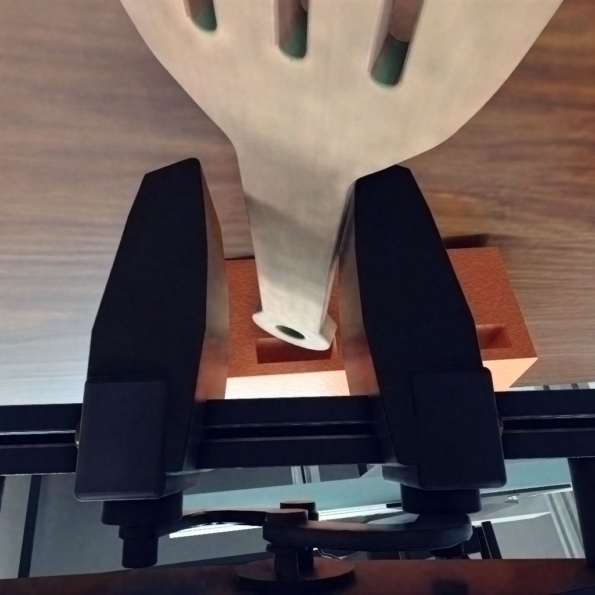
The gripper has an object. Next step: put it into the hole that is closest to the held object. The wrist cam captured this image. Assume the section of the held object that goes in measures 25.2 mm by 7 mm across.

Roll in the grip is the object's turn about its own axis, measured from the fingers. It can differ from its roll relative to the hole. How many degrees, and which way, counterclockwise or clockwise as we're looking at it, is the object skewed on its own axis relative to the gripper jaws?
23 degrees clockwise
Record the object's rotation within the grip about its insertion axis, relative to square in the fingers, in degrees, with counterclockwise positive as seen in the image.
-23°
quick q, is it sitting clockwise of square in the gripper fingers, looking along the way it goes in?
yes
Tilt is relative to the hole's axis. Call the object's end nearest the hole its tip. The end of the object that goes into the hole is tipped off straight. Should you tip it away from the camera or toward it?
toward
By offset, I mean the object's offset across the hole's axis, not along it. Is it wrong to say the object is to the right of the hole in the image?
Yes
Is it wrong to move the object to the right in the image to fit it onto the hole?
No
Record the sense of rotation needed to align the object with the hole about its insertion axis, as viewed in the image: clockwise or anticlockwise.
anticlockwise
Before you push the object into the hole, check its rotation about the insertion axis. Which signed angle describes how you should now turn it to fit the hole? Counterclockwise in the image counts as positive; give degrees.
+26°
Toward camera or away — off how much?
1.7 mm away from the camera.
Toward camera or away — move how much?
1.7 mm toward the camera.
